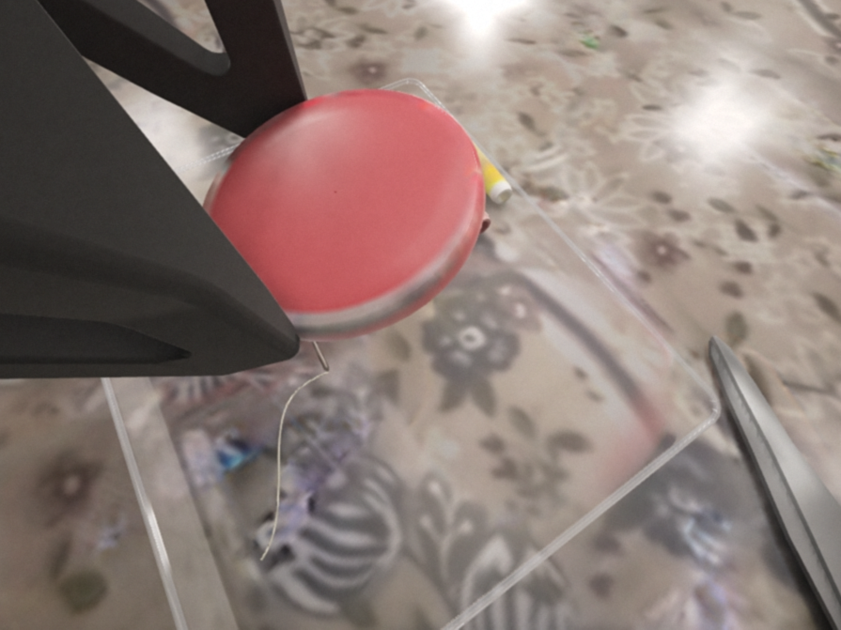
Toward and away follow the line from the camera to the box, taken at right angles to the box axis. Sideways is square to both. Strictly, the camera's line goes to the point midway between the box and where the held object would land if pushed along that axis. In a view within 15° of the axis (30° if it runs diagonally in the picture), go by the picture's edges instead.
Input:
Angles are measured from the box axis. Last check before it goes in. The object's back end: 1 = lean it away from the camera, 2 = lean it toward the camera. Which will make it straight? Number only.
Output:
1
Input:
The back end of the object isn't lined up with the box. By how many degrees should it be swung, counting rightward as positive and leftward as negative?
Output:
+10.1°
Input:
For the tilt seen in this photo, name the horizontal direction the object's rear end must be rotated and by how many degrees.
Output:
Right, 10.1°
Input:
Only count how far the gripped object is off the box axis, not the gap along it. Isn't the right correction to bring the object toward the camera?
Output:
Yes
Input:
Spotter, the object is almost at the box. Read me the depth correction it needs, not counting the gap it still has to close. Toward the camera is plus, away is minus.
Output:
+9.0 mm
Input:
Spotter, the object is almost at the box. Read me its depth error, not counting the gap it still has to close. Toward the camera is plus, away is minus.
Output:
-9.0 mm
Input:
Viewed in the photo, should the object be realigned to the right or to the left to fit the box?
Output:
Left
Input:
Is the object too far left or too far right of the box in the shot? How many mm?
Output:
Right, 3.0 mm
